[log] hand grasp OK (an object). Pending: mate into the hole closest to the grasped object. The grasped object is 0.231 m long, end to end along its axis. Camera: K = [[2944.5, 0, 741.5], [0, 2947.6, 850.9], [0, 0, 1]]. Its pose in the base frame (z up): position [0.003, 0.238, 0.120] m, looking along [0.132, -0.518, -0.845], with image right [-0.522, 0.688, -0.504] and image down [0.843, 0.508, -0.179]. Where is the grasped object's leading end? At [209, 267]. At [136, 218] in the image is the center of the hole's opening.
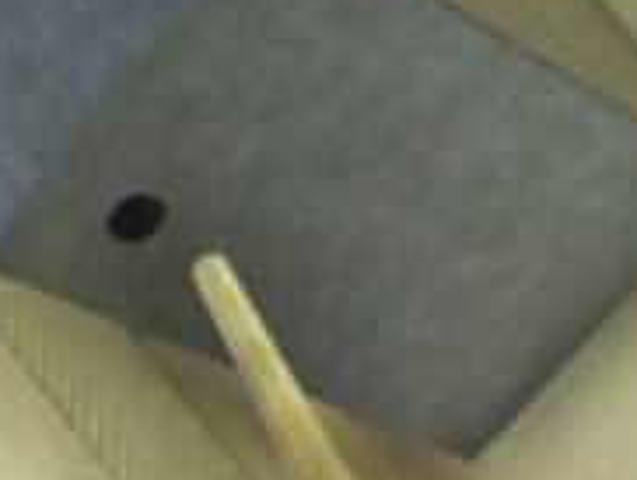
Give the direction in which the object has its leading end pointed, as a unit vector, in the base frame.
[-0.36, -0.93, -0.02]
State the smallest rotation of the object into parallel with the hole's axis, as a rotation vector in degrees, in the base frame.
[-1, 0, 3]
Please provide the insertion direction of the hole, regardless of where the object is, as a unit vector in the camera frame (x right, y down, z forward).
[-0.49, -0.74, 0.45]
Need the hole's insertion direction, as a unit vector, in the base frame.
[-0.31, -0.95, 0.00]
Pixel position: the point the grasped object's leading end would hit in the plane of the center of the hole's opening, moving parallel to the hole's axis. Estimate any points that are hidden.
[161, 190]
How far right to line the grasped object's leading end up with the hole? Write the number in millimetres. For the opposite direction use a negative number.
-3.1
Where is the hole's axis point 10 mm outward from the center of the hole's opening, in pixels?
[183, 294]
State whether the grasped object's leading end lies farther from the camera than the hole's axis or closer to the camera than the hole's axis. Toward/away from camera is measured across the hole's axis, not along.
closer
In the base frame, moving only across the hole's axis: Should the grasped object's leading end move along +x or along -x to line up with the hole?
+x
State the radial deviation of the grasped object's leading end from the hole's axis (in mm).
3.4
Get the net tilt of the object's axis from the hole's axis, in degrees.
3
